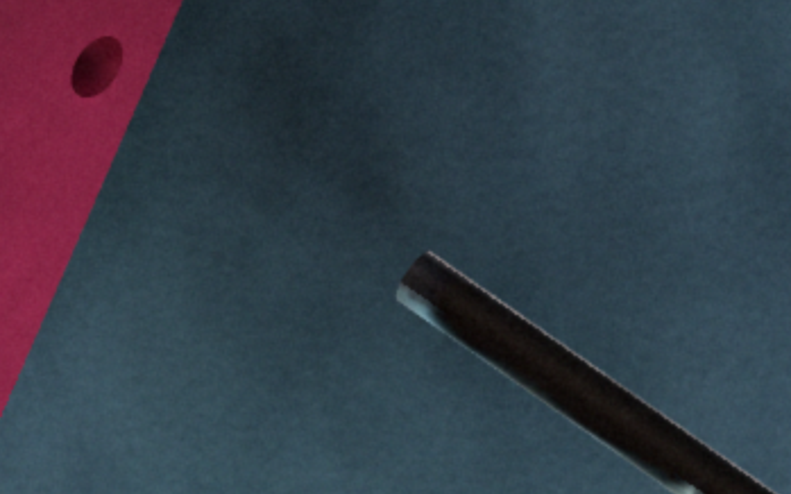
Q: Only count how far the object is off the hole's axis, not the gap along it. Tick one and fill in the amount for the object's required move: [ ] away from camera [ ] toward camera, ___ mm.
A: Toward camera, 3 mm
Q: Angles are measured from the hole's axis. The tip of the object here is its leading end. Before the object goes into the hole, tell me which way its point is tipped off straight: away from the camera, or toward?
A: Toward
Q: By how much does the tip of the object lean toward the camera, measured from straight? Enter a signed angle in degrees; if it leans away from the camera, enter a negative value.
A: 11°
